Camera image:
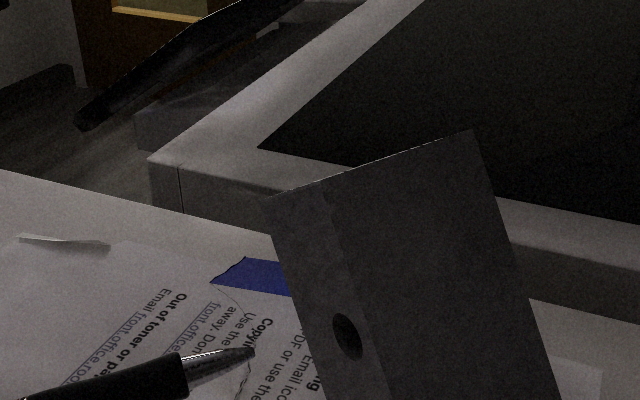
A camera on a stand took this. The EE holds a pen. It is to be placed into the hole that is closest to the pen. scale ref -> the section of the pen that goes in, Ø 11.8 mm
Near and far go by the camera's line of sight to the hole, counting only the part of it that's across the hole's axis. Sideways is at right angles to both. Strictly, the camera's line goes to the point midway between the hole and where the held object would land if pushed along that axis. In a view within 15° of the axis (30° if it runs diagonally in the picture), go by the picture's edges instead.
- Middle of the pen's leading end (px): (254, 351)
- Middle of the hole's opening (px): (347, 337)
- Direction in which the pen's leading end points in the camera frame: [0.93, -0.25, 0.26]
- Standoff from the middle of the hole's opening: 28 mm
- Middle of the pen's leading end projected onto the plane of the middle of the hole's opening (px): (343, 310)
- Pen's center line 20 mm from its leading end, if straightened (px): (181, 385)
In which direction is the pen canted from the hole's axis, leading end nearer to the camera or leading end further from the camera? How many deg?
12.2° nearer
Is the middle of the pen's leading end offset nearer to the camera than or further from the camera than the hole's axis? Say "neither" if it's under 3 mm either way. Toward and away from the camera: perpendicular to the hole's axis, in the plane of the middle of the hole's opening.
Nearer
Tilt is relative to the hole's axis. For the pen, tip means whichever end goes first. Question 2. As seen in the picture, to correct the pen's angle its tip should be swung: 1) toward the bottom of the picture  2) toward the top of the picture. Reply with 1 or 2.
2
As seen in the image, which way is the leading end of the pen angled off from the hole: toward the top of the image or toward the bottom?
bottom
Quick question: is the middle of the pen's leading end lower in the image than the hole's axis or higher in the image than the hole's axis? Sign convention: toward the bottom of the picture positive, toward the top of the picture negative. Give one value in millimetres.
-7
